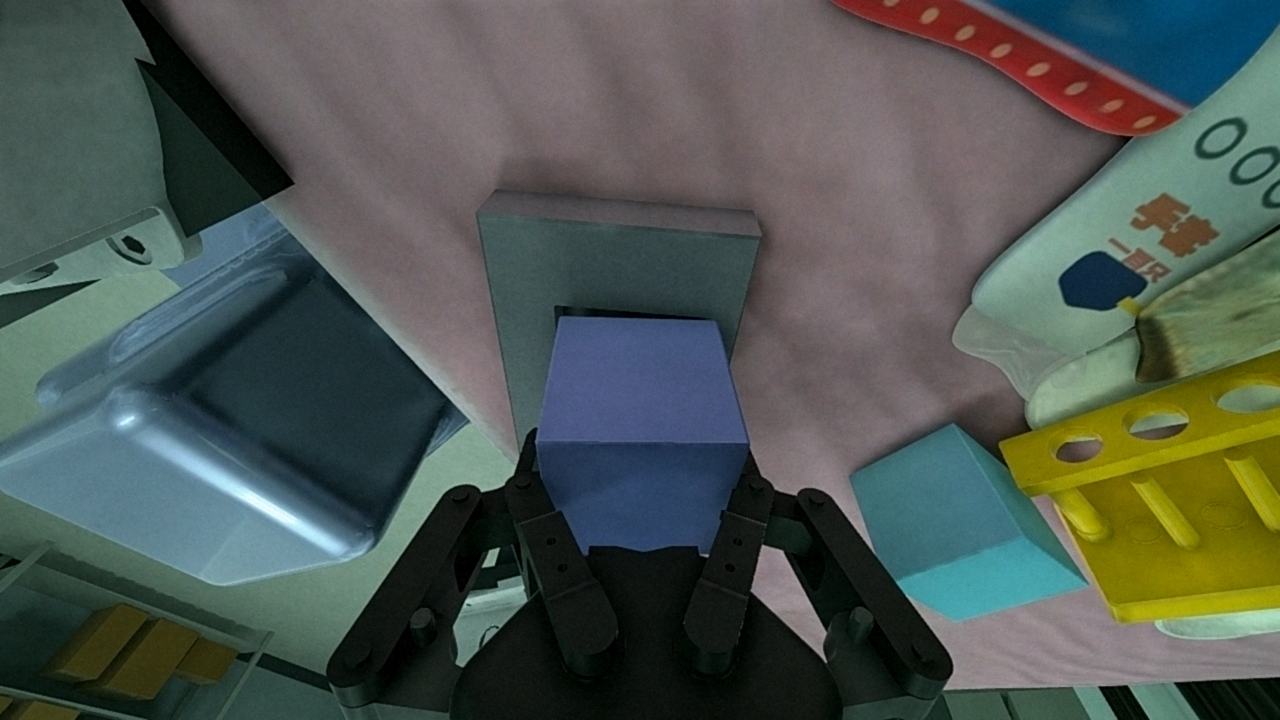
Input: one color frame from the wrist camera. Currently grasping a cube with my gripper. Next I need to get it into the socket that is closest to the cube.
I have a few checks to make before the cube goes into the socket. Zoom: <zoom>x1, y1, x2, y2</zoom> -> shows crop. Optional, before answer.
<zoom>450, 260, 820, 630</zoom>
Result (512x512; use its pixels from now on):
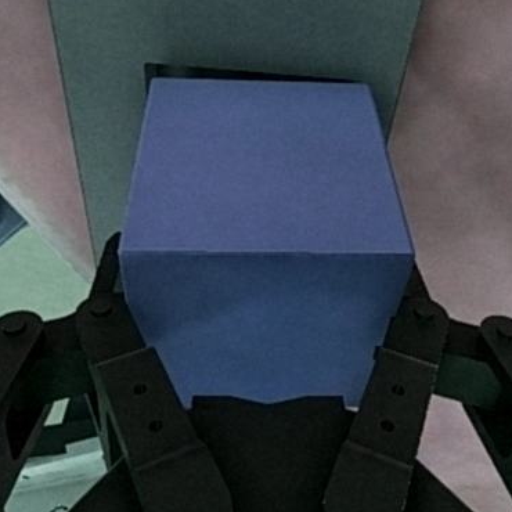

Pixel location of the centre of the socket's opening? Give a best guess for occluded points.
(247,158)

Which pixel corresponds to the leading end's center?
(256,165)

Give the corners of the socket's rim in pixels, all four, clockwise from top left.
(143,62), (363,81), (331,235), (155,220)

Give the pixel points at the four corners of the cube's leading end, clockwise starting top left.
(151,76), (370,82), (339,235), (163,233)

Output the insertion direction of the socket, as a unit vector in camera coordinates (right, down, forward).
[0.06, -0.64, 0.76]

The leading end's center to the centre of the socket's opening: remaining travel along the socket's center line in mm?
4 mm

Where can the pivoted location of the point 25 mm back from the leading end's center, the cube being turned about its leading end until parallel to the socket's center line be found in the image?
(251,219)

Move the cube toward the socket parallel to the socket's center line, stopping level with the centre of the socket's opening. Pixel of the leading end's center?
(257,158)

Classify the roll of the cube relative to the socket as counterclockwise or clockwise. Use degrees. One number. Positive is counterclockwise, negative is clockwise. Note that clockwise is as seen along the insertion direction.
1

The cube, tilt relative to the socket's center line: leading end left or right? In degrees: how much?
5° left

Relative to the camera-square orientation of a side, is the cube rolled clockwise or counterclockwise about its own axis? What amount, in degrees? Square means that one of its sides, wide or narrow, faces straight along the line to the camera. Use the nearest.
4° clockwise
